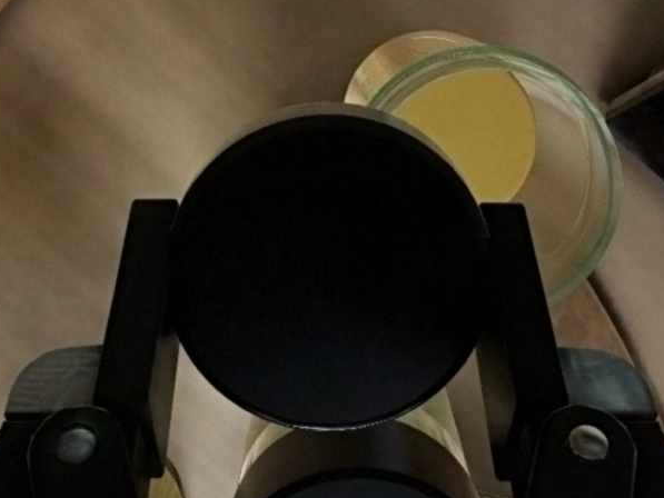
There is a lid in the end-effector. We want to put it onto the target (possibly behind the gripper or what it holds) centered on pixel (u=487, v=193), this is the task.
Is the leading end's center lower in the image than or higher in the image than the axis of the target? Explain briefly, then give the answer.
Leading end at (328, 255), target at (487, 193)
Gap along the axis ≈ 4.6 mm
Pushed straight on, it lands at (328, 248)
Its miss has a component of 55.1 px down in the image
Scale that way ≈ 5.82 px/mm
Offset = 55.1 / 5.82 = 9.5 mm
Final answer: Lower
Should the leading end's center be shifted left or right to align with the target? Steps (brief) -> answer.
Leading end at (328, 255), target at (487, 193)
Gap along the axis ≈ 4.6 mm
Pushed straight on, it lands at (328, 248)
Its miss has a component of 158.0 px left
Scale that way ≈ 5.96 px/mm
Offset = 158.0 / 5.96 = 26.5 mm
Final answer: Right
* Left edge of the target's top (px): (349, 193)
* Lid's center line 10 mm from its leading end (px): (328, 273)
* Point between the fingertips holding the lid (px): (327, 226)
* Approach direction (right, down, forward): [0.01, -0.13, 0.99]
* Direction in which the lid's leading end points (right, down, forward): [0.00, -0.15, 0.99]
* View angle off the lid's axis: 17 degrees
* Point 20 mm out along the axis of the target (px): (508, 221)
